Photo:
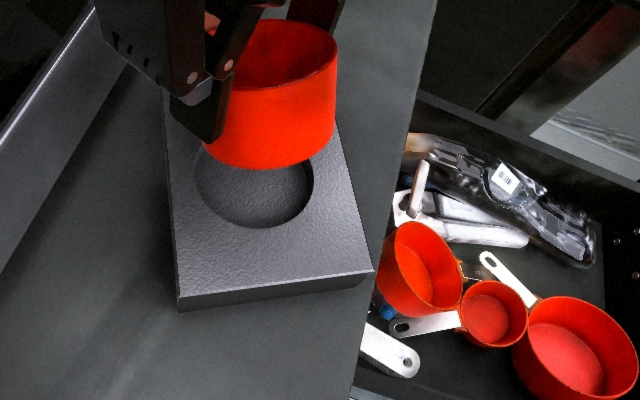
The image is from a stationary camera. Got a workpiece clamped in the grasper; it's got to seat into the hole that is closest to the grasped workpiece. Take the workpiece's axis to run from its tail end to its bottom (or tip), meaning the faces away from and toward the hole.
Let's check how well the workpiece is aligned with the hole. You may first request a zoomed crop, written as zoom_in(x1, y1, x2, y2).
zoom_in(130, 40, 410, 320)
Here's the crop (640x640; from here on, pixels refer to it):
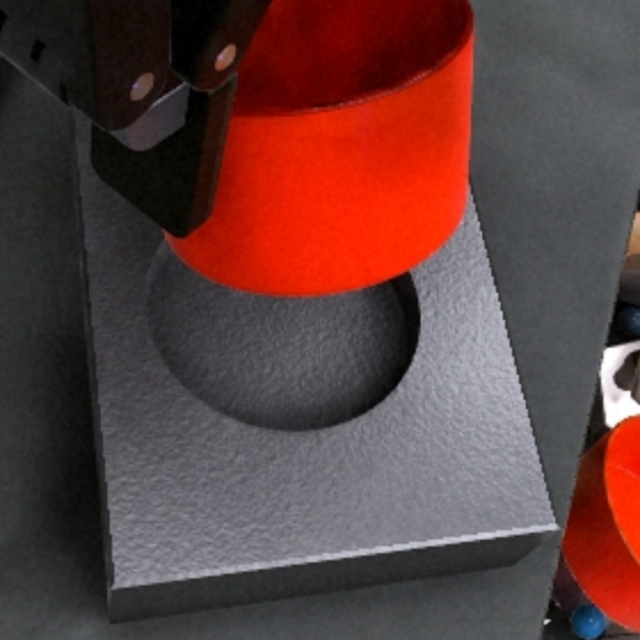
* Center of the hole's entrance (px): [287, 303]
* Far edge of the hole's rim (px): [320, 195]
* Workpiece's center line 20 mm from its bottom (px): [304, 119]
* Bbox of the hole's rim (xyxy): [145, 187, 420, 430]
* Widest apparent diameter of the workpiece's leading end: 299 px
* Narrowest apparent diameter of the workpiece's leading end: 167 px
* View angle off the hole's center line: 30°
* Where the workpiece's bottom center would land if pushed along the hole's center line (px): [288, 301]
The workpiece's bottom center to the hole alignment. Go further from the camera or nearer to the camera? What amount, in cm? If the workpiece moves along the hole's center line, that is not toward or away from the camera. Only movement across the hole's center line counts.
0.1 cm nearer
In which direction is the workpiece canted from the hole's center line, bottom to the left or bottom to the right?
Right
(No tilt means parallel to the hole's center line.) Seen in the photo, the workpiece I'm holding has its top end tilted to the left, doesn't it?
Yes
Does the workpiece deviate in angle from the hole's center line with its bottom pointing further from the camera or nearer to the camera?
Nearer
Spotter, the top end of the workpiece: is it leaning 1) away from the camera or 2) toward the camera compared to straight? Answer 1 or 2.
1
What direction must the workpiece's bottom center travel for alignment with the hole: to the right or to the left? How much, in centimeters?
0.0 cm
